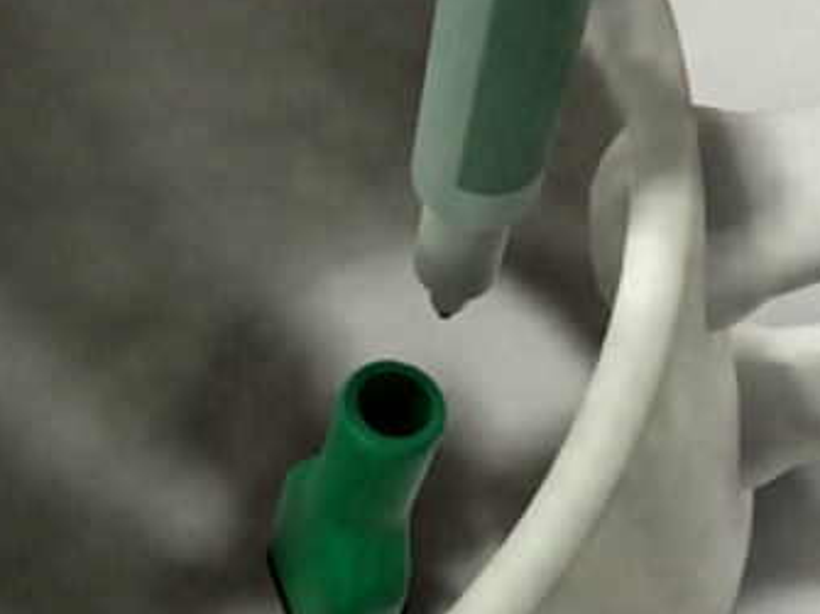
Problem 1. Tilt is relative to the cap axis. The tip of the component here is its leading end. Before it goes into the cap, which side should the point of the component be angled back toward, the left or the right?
It should be angled back toward the left.

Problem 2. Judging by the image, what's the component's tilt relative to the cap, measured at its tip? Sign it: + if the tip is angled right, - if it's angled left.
3.8°

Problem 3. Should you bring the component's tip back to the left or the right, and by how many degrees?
The left, 3.8°

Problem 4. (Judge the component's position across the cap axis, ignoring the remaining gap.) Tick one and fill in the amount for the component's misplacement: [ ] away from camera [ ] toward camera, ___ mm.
Away from camera, 1.0 mm

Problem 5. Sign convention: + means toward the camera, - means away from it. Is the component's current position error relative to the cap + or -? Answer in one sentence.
The error is -.

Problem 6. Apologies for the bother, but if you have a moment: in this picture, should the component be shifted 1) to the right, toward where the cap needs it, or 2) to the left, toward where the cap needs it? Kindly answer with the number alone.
2

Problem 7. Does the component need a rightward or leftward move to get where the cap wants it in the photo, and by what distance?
Leftward, 1.4 mm

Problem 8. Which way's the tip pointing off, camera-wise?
Away from the camera.

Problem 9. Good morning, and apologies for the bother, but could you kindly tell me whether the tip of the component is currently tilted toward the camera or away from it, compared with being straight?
Away
